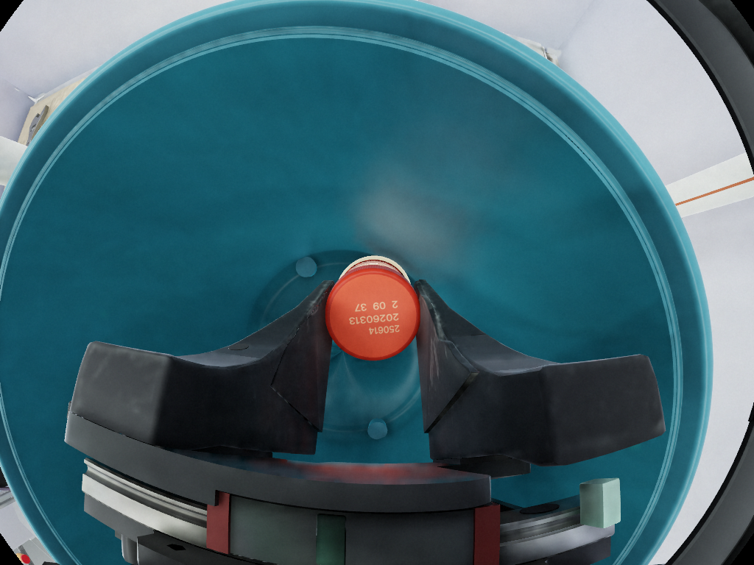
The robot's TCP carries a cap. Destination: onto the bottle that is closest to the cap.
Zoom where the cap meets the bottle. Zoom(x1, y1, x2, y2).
zoom(310, 220, 460, 370)
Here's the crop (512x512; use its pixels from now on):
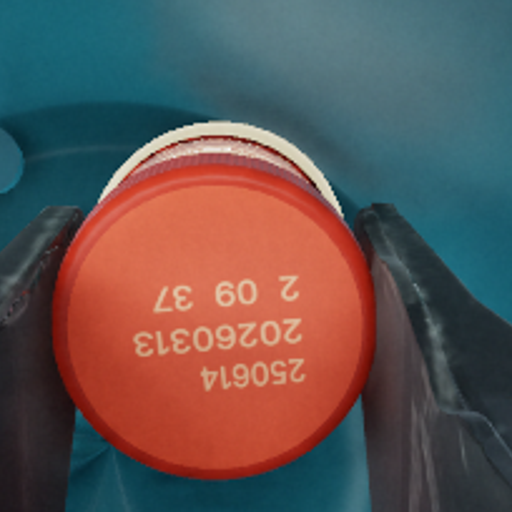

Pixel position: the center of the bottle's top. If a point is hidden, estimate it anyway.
(216, 259)

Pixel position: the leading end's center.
(214, 307)

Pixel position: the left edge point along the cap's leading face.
(59, 306)

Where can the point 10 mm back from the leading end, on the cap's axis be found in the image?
(214, 328)

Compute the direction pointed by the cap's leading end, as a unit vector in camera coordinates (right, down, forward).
[-0.02, -0.17, 0.99]

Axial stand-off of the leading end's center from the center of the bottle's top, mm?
Unclear when looking along the axis: probably 15 to 33 mm. A side view would help.

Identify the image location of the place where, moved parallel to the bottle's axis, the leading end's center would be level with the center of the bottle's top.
(215, 298)

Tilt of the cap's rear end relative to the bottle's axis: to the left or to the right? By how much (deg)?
right, 0.5°

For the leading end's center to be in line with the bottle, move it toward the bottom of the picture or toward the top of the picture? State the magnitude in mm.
up, 6 mm

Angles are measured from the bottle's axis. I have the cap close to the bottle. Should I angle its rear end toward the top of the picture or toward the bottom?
Top

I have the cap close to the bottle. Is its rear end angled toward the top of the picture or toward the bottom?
Bottom
